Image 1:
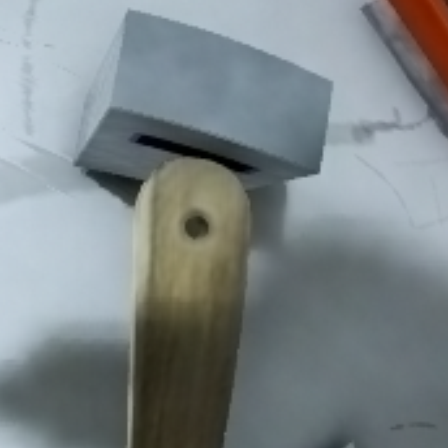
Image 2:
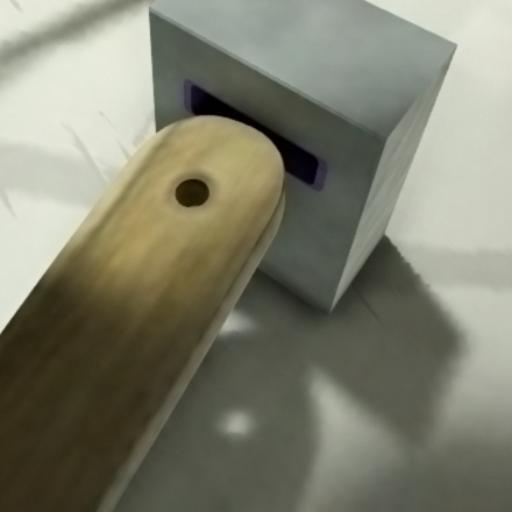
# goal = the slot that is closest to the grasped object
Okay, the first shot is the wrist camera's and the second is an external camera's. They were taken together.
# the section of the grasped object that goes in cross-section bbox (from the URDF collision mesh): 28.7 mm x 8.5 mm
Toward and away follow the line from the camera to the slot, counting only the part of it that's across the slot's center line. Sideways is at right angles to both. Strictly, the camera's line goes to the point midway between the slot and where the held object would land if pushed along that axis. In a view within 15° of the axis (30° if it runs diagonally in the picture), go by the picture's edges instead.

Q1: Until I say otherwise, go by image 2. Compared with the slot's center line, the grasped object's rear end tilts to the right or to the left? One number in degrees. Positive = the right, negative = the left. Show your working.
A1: Leading end at [242, 133]
50 mm back along its center line: [92, 363]
If it were straight, that would be at [56, 337]
The difference has a component of 44.5 px to the right
At about 6.55 px/mm, that's 44.5 / 6.55 = 6.8 mm
Its rear end leans asin(6.8 / 50) = 8° that way, so its leading end points to the left
=> 8
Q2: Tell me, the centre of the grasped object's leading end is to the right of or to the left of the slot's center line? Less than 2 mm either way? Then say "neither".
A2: neither
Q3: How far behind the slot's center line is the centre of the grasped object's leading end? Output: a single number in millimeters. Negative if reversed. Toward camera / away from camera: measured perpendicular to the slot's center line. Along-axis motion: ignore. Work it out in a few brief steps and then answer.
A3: Image 2: leading end at [242, 133], slot at [250, 134]
Image 1: leading end at [195, 160], slot at [195, 153]
Let g be the gap along the axis, d the offset away from image 2's camera, and s the offset to the right in image 2
s ≈ -1.3 mm
In image 2 it looks 1.0 mm out along the axis: 0.86 g + 0.52 d = 1.0
In image 1 it looks 0.4 mm across the axis (right is positive): -0.61 d + 0.79 s = 0.4
Solving: g = 2.6 mm, d = -2.3 mm
=> -2.3
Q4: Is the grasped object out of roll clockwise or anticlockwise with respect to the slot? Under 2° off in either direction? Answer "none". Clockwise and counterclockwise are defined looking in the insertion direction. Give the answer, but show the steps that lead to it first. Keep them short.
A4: Across its leading end, its midline runs from [210, 121] to [275, 146]
Matched to the slot, that would run from [210, 119] to [275, 148]
So it's rolled about 5° anticlockwise
=> Anticlockwise
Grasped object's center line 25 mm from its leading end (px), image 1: [191, 253]
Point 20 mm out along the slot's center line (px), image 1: [181, 223]
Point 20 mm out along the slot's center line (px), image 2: [187, 204]
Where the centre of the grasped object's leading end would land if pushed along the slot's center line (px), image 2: [250, 125]
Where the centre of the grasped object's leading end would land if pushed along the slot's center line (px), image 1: [197, 151]
